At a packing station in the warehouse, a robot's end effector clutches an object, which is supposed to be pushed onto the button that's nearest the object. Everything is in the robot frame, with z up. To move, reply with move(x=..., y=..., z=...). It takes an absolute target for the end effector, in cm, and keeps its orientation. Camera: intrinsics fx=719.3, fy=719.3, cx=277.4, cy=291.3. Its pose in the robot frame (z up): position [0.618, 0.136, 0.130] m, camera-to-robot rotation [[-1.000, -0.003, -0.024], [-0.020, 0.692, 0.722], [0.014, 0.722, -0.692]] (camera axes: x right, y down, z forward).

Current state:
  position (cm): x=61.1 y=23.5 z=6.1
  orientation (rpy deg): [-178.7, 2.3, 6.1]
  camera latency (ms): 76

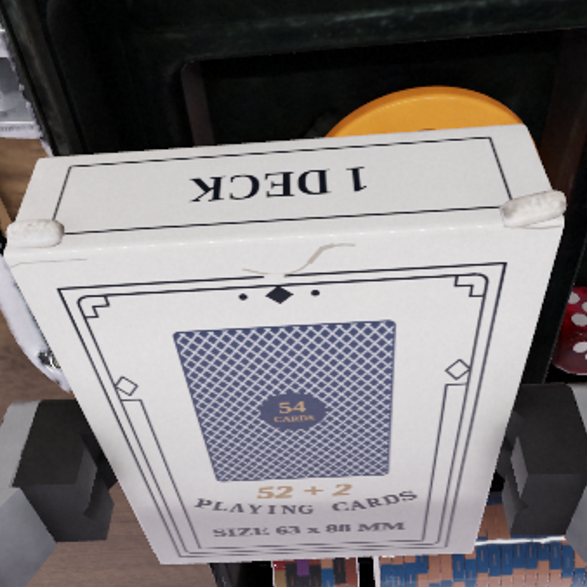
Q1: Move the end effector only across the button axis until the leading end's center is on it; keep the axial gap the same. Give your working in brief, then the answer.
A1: Now at x=61.1 y=23.5 z=6.1
Move by x=-2.7 y=-0.4 z=0.0
x: 61.1 - 2.7 = 58.4
y: 23.5 - 0.4 = 23.1
z: 6.1 + 0.0 = 6.1
Answer: move(x=58.4, y=23.1, z=6.1)
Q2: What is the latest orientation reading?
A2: [-178.7, 2.3, 6.1]
